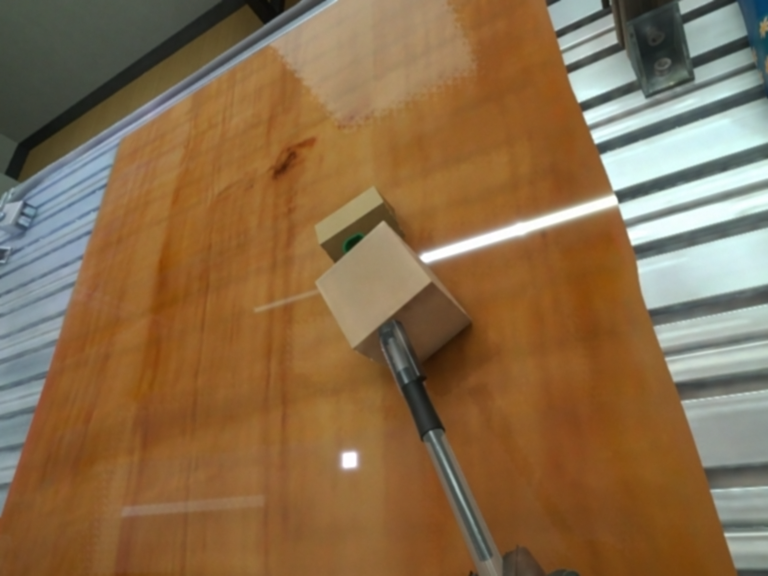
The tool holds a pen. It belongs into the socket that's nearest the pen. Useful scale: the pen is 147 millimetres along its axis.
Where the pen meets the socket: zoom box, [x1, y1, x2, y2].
[270, 210, 500, 440]
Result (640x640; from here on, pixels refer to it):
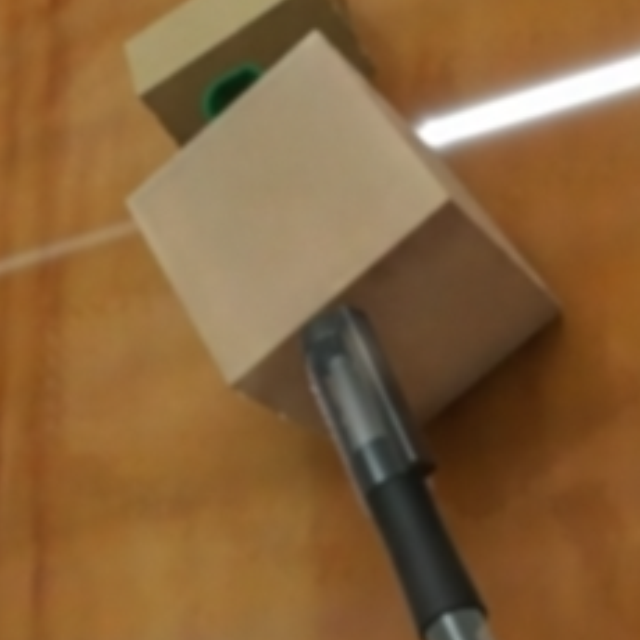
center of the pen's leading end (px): [329, 326]
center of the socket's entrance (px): [239, 99]
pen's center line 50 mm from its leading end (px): [422, 537]
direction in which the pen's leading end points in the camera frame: [-0.30, -0.63, 0.72]
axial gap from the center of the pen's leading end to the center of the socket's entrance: 101.6 mm
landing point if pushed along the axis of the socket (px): [239, 100]
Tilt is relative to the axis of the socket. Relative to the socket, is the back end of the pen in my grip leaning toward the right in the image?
Yes
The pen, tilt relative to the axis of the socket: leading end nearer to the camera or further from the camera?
nearer
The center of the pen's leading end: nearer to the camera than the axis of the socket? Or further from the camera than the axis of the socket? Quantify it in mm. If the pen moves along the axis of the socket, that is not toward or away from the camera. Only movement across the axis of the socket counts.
further, 0.4 mm
